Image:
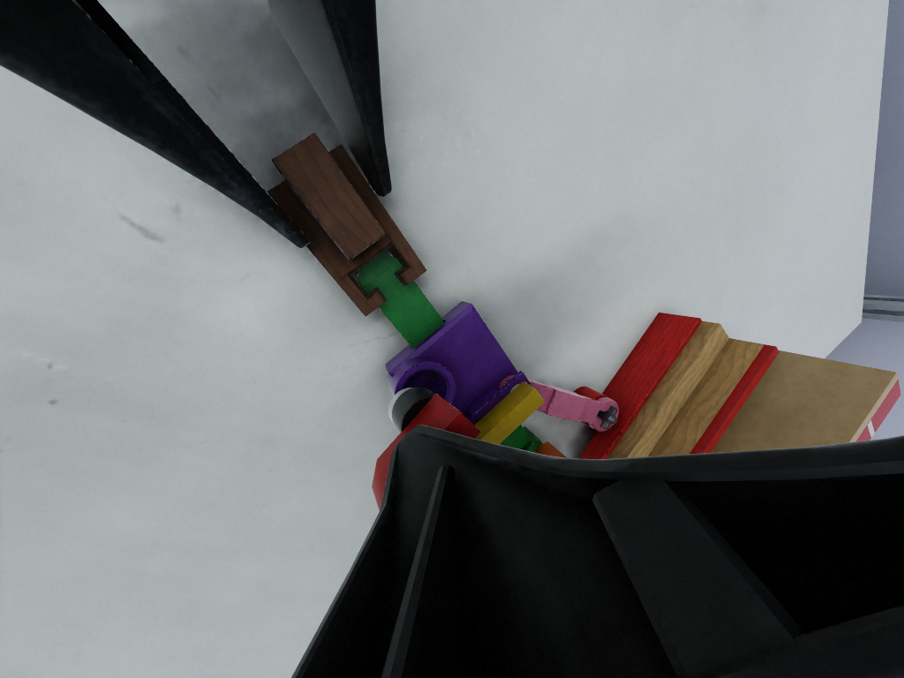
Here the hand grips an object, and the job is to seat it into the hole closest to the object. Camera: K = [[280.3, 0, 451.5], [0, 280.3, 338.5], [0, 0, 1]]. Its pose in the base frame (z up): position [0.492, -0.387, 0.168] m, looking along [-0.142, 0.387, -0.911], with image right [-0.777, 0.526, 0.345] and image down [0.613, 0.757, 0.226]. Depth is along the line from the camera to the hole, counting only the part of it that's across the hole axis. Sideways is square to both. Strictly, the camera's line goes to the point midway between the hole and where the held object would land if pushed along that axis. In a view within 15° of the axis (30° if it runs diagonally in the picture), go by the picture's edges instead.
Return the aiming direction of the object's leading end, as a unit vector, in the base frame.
[0.14, 0.01, -0.99]

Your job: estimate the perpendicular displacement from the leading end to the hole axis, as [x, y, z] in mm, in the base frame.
[-11.7, 2.5, 0.0]

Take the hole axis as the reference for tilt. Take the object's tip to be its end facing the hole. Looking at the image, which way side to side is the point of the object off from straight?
Left

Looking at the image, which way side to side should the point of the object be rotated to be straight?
Right

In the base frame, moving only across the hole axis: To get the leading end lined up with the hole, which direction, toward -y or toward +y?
+y

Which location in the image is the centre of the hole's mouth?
(426, 392)

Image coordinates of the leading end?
(407, 406)

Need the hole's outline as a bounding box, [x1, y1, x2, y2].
[401, 369, 449, 414]

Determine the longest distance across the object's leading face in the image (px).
41 px

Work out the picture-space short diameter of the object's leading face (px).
35 px

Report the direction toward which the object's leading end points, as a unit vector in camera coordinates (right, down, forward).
[-0.44, -0.13, 0.89]

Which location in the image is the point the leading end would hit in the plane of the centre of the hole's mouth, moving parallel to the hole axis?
(406, 403)

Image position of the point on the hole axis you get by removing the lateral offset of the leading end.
(428, 395)
